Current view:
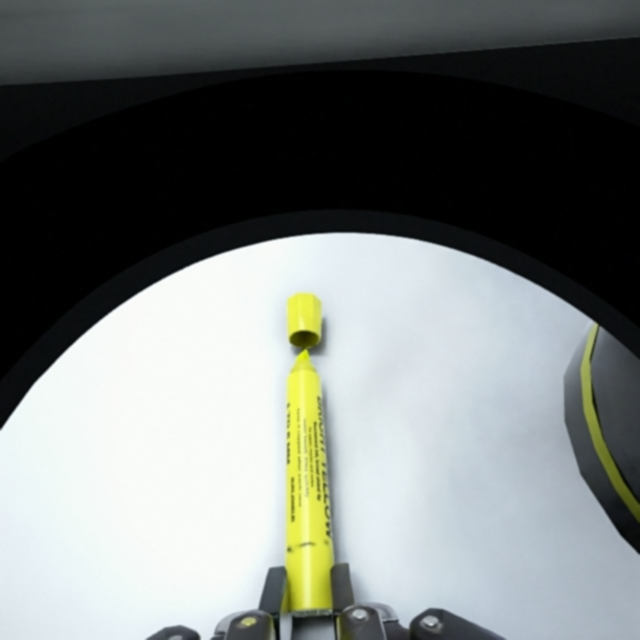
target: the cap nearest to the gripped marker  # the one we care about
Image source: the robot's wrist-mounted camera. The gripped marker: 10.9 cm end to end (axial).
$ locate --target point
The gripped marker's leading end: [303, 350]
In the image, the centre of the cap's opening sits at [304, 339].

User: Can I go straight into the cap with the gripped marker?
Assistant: Yes. It's lined up and straight, so guide it straight in.
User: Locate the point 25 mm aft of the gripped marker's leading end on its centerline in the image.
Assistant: [304, 396]
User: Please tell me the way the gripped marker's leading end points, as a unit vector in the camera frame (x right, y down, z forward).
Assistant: [-0.05, -0.78, 0.62]
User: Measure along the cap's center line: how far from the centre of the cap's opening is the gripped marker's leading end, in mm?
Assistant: 7 mm
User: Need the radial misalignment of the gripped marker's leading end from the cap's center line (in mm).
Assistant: 1
